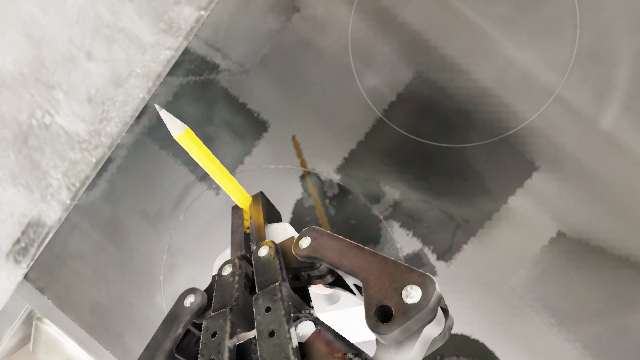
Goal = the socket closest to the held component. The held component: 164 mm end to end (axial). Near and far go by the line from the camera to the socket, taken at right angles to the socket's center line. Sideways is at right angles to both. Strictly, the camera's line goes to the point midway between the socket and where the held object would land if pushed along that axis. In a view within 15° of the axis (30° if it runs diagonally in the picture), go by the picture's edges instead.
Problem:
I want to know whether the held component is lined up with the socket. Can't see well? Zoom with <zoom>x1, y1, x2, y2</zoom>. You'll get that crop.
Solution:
<zoom>300, 240, 400, 340</zoom>
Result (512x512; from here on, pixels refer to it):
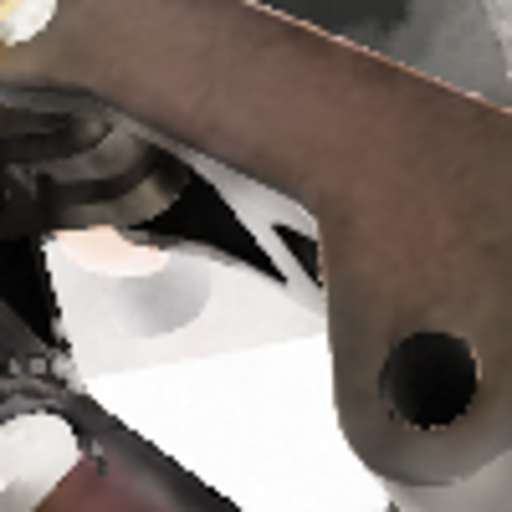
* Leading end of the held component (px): (141, 259)
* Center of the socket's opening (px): (161, 294)
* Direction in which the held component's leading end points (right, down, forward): [0.43, 0.64, 0.64]
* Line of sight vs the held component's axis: 36°
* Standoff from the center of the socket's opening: 0.50 cm
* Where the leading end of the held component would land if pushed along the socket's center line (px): (156, 280)
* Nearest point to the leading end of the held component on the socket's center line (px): (145, 273)

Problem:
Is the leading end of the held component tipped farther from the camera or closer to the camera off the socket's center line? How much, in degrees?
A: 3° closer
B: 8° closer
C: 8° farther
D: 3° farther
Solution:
C

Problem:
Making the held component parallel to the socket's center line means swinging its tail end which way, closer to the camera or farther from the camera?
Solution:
Farther
